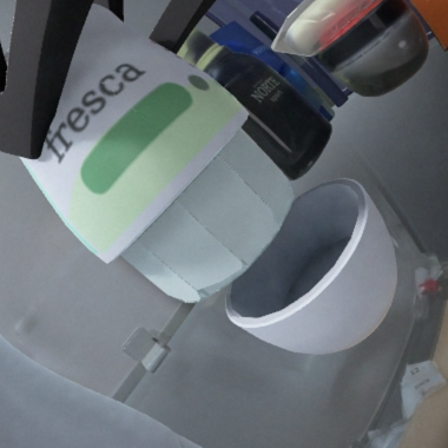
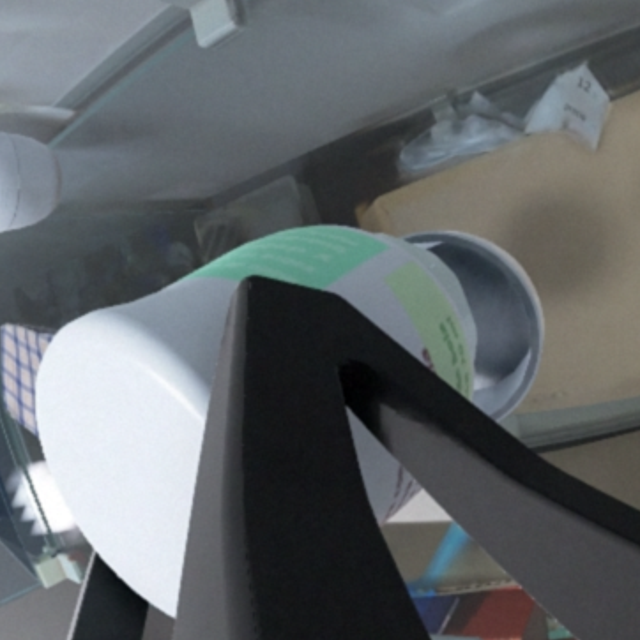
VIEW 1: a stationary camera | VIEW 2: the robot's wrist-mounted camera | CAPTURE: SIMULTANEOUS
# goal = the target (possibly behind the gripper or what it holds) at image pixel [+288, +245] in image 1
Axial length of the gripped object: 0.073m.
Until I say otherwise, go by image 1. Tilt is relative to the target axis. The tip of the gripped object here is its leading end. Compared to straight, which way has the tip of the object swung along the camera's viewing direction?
Away from the camera
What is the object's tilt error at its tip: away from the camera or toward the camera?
The tip is off by 3° away from the camera.
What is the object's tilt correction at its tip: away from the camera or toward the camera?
The tip needs 3° toward the camera.
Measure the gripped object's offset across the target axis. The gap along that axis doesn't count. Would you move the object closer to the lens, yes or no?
Yes
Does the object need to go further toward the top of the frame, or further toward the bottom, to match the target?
Further toward the top
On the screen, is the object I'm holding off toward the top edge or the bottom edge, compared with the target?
bottom
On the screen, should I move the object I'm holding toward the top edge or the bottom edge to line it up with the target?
top
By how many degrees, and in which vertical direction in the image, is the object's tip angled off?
2° down
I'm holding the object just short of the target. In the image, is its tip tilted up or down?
Down
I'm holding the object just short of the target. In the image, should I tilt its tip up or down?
Up
